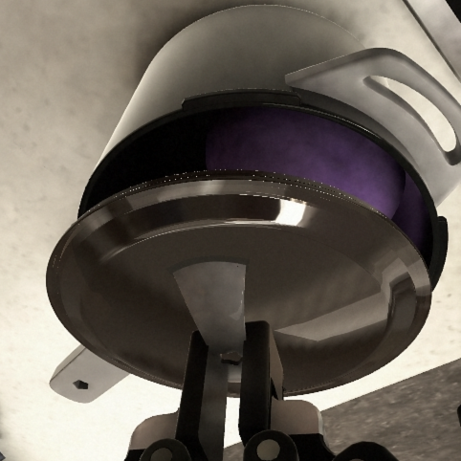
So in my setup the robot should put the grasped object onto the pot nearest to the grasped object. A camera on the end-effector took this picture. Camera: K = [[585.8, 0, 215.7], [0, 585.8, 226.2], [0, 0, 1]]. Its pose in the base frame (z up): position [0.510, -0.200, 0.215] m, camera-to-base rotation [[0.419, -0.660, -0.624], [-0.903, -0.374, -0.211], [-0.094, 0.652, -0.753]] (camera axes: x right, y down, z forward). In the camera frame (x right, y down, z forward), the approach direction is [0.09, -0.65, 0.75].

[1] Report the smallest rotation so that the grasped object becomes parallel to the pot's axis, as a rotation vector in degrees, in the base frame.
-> [-5, 6, 0]
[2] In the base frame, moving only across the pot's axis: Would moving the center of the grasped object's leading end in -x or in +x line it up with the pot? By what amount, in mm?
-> 5.3 mm +x
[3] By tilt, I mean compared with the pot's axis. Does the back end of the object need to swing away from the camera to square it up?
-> No
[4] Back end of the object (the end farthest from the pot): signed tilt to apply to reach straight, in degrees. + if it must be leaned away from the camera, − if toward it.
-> -7°
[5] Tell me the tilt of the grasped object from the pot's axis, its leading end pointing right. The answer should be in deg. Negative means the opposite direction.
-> -2
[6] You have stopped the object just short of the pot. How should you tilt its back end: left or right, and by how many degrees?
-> Left, 2°
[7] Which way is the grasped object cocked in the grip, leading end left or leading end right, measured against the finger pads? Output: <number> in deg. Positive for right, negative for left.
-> 2
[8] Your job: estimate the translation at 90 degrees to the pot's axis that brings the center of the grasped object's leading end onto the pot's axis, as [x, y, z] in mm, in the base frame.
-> [5.3, -2.6, 0.0]
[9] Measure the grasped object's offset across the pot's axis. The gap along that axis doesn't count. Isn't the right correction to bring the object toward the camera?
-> Yes
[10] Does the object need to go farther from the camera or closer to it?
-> Closer to the camera, by 3.8 mm.
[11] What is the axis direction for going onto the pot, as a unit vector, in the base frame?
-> [0.00, 0.00, -1.00]
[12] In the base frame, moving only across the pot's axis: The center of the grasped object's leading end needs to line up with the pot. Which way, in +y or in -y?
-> -y
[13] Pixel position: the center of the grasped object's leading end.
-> (235, 299)
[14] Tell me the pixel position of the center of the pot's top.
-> (253, 260)
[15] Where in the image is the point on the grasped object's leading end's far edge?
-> (229, 383)
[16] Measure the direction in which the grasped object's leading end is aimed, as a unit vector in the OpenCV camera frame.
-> [0.06, -0.74, 0.67]
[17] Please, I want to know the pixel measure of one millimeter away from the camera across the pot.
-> 2.3
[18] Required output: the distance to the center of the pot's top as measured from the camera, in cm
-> 18.7 cm
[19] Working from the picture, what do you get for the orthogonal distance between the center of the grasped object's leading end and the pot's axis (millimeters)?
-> 5.9
